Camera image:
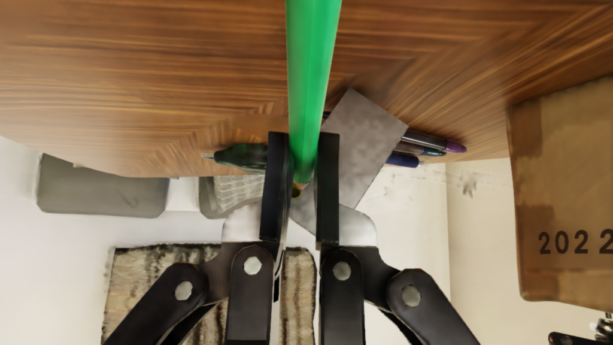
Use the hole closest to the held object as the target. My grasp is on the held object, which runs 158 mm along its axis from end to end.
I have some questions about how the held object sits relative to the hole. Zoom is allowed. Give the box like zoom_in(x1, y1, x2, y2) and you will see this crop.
zoom_in(260, 150, 360, 250)
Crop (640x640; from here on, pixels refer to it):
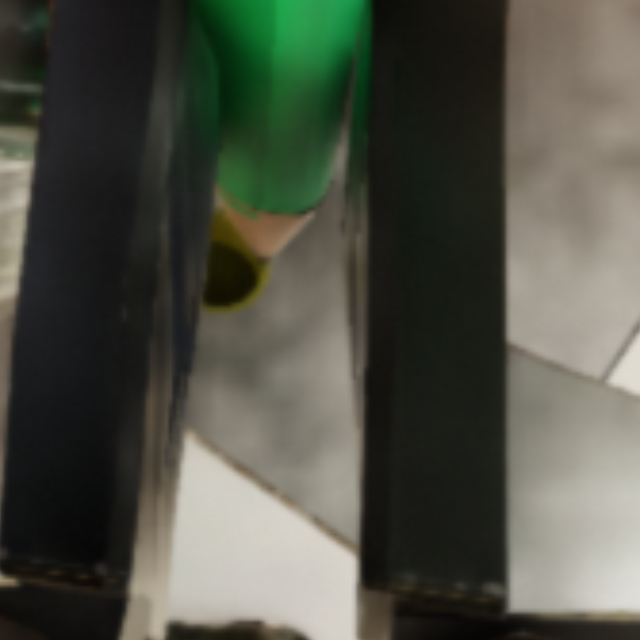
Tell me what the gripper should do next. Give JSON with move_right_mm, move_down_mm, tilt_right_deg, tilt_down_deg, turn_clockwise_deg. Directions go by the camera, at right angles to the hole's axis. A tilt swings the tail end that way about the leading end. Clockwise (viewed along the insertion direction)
{"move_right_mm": -3.6, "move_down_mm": -0.3, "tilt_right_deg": 0, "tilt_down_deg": 9, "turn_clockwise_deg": 0}
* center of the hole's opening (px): (214, 260)
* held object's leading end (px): (262, 261)
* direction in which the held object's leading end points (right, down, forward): [-0.04, 0.34, 0.94]
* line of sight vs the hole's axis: 7°
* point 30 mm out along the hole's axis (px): (215, 202)
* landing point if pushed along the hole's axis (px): (262, 264)
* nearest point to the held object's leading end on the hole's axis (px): (214, 257)
